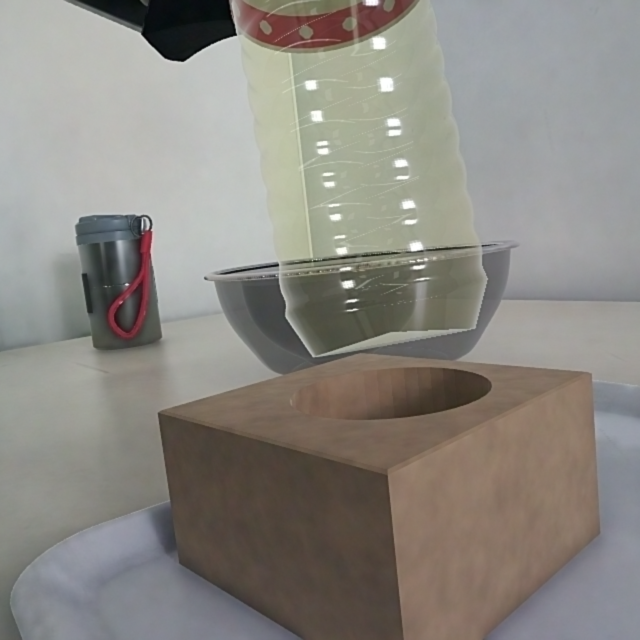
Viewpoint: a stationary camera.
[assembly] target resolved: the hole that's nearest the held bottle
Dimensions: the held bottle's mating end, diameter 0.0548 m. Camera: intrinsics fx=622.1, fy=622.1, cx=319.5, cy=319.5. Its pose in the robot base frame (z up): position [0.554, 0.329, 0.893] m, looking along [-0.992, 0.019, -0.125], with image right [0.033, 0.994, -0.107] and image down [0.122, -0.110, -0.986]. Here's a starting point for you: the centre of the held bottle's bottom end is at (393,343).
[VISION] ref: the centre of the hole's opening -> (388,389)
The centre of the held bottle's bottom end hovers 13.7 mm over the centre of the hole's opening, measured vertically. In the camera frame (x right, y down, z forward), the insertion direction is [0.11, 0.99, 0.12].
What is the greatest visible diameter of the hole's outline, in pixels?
202 px
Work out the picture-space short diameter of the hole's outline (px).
50 px
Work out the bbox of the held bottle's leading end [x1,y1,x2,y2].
[310, 327, 478, 357]
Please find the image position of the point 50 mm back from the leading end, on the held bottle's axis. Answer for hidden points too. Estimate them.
(360,165)
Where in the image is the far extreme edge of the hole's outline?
(387,368)
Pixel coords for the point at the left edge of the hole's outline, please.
(290,397)
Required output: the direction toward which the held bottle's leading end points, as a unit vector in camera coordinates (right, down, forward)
[0.17, 0.98, -0.07]
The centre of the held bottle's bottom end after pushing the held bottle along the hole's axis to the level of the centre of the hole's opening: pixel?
(397,392)
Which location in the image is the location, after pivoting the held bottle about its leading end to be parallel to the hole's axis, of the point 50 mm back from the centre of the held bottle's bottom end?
(375,154)
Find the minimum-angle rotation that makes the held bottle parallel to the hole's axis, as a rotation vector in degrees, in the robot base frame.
[-4, 11, 0]
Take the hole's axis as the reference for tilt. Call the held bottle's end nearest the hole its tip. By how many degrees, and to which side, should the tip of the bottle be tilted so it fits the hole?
5.0° to the left
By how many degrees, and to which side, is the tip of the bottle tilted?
5.0° to the right
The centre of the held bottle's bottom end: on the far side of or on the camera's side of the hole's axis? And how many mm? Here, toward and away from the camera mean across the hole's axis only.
camera's side, 3.7 mm
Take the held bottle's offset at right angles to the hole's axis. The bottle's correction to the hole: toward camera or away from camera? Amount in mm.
Away from camera, 3.7 mm.
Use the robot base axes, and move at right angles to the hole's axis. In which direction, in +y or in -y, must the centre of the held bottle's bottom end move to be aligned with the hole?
-y
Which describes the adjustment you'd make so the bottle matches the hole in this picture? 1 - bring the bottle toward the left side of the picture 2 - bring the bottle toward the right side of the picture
1
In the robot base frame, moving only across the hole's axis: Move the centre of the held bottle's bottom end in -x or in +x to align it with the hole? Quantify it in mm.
-x, 4.0 mm
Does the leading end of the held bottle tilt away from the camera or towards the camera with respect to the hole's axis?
towards
